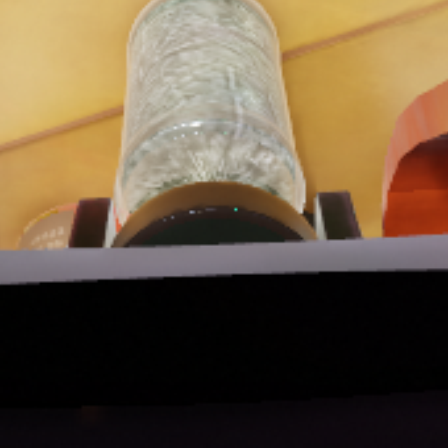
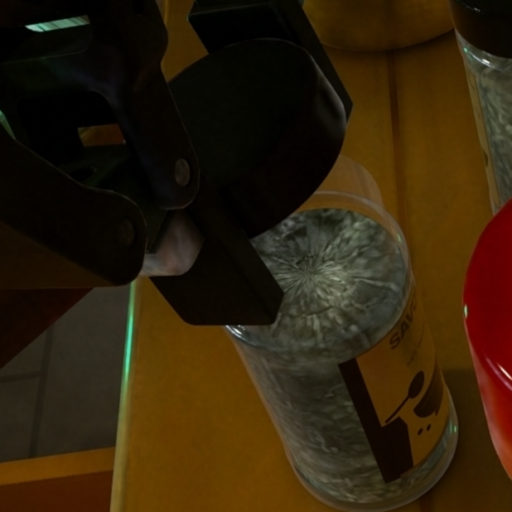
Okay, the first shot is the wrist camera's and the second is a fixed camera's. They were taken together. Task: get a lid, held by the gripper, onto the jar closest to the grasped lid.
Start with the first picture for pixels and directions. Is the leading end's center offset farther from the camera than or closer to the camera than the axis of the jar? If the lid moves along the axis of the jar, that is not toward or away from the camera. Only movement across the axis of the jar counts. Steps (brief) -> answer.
The first picture: leading end at (216, 282), jar at (209, 203)
The second picture: leading end at (245, 162), jar at (305, 263)
Let g be the gap along the axis, d the offset away from the first picture's camera, and s the offset to the right in the first picture
s ≈ 0.5 mm
In the first picture it looks 15.9 mm out along the axis: 0.62 g + 0.78 d = 15.9
In the second picture it looks 23.0 mm out along the axis: 0.66 g - 0.41 d + 0.63 s = 23.0
Solving: g = 31.5 mm, d = -4.6 mm
=> Closer
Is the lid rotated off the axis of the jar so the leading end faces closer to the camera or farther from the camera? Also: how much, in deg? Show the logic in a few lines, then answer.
If it were straight, the lid would be seen about 43° from end-on
It's seen about 29° from end-on
Its back end leans 43 - 29 = 14° closer to the camera, so its leading end points farther from the camera
=> 14° farther
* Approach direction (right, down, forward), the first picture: [-0.02, -0.56, 0.83]
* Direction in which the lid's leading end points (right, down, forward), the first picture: [0.01, -0.34, 0.94]
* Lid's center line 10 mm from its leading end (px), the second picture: (220, 128)
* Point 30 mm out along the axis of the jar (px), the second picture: (268, 170)
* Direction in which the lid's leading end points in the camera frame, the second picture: [0.48, 0.60, 0.63]
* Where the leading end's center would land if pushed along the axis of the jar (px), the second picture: (285, 260)
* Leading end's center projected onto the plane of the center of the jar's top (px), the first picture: (211, 187)
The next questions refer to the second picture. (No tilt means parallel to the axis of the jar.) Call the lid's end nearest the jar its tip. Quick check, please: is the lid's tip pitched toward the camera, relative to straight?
Yes
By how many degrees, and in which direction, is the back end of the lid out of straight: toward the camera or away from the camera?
7°, away from the camera
